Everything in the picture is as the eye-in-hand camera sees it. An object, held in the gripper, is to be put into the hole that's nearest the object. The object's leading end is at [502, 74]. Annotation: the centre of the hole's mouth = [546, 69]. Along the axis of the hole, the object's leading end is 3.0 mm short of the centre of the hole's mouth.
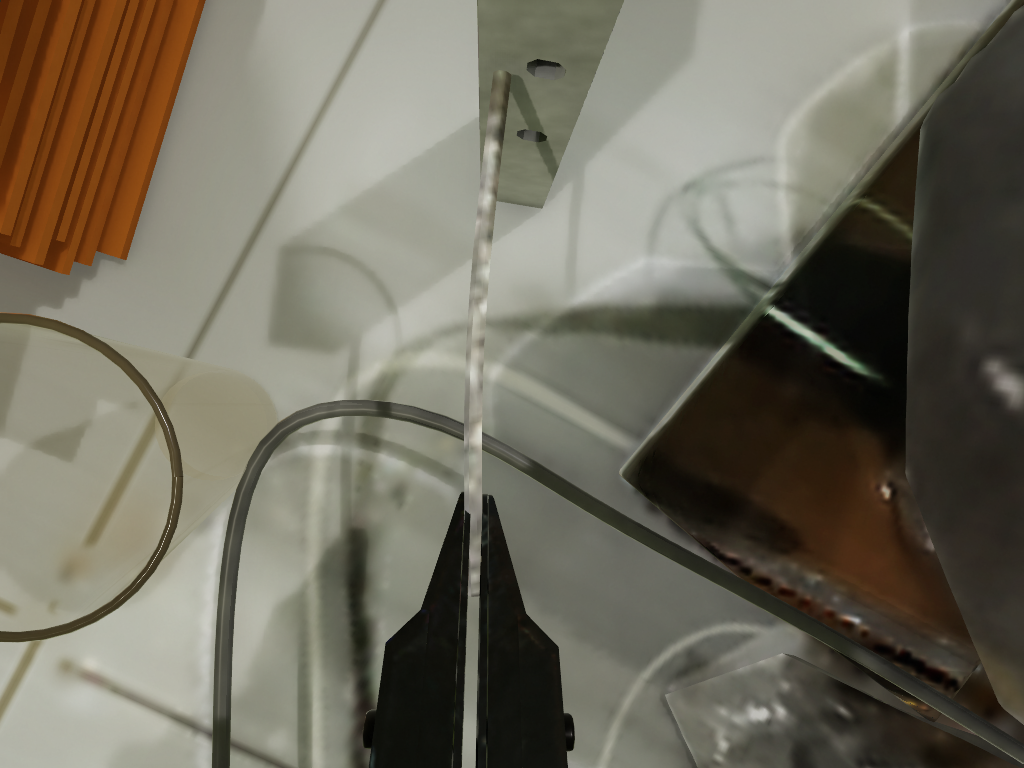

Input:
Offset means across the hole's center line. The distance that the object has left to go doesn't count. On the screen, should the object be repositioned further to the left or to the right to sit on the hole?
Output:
It should be repositioned further to the right.
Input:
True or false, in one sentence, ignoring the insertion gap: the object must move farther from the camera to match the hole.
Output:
True, it must move farther from the camera.
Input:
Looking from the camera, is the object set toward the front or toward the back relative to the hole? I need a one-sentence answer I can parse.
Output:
It is set toward the front.
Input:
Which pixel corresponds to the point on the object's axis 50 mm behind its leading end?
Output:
[489, 333]
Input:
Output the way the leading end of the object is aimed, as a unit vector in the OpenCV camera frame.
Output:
[0.05, -1.00, -0.04]
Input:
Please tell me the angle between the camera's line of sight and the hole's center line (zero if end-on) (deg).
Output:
63°
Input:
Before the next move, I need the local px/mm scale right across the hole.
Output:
5.1
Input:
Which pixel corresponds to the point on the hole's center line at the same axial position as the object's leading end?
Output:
[543, 85]
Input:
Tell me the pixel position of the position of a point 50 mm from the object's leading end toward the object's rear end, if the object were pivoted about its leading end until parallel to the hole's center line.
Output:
[464, 330]
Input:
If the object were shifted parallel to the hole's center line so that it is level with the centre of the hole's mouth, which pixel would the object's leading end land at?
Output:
[504, 58]
